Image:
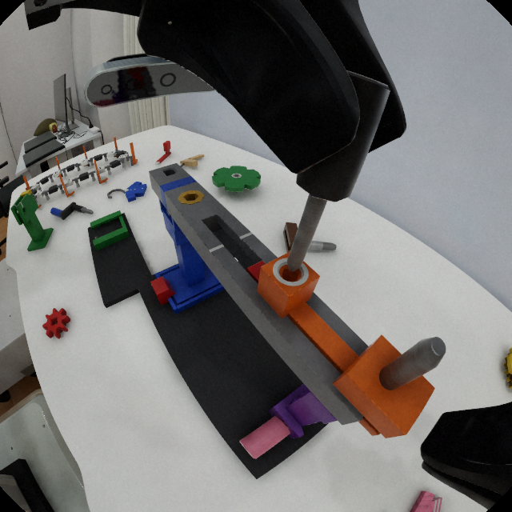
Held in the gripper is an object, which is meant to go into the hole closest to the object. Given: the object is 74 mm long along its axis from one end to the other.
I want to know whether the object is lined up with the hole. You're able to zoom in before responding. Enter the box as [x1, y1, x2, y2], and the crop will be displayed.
[240, 200, 340, 300]
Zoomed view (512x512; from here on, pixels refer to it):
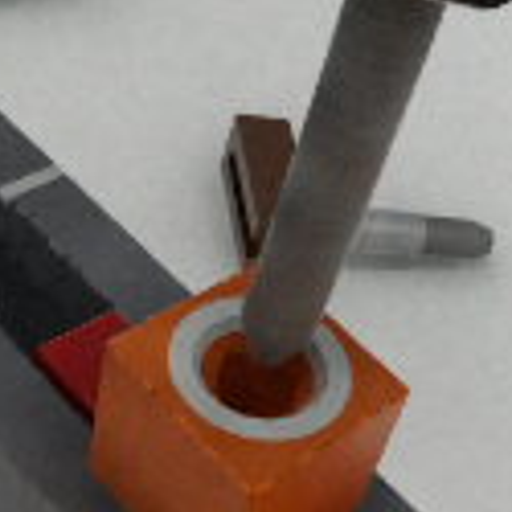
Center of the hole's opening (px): (260, 365)
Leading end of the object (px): (263, 358)
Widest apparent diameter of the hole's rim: 125 px
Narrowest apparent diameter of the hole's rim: 92 px
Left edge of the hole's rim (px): (199, 347)
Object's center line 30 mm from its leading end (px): (373, 64)
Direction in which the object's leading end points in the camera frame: [-0.12, 0.65, 0.75]
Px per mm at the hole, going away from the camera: 9.3
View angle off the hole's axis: 42.2°
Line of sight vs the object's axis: 40.6°
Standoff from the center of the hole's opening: 1 mm
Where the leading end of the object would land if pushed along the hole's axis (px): (261, 364)
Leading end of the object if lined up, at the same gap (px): (262, 359)

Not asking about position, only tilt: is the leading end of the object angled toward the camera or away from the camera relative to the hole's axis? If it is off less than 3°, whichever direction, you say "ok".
ok

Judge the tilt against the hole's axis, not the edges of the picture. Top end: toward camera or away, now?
toward

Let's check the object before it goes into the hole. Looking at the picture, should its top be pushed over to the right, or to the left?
Left

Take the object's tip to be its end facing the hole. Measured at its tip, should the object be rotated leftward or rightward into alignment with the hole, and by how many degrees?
Rightward, 3.4°
